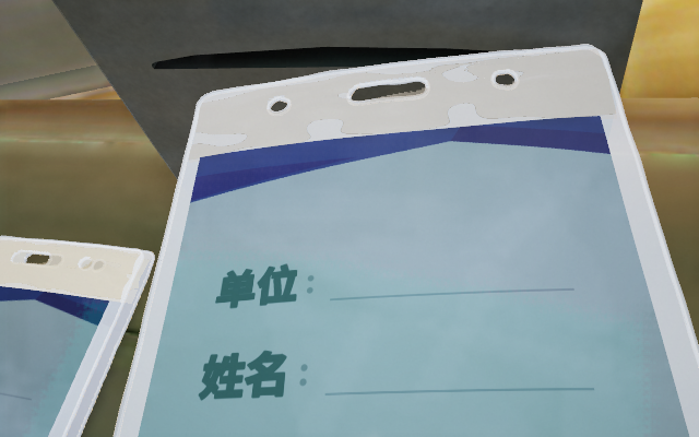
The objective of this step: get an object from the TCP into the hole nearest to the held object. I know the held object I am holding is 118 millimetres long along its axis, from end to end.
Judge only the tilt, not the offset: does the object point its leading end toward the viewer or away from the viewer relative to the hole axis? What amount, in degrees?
away, 3°

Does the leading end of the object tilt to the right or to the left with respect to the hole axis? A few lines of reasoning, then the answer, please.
Leading end at [388, 67]
50 mm back along its center line: [390, 320]
If it were straight, that would be at [331, 318]
The difference has a component of 55.3 px to the right
At about 7.26 px/mm, that's 55.3 / 7.26 = 7.6 mm
Its back end leans asin(7.6 / 50) = 9° that way, so its leading end points to the left
=> left

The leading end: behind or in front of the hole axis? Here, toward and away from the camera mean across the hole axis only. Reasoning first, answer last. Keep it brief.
Leading end at [388, 67], hole at [315, 57]
Gap along the axis ≈ 5.7 mm
Pushed straight in, it lands at [393, 46]
Its miss has a component of 32.2 px toward the viewer
Scale that way ≈ 3.94 px/mm
Offset = 32.2 / 3.94 = 8.2 mm
=> in front

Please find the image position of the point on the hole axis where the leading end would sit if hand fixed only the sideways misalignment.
[309, 77]
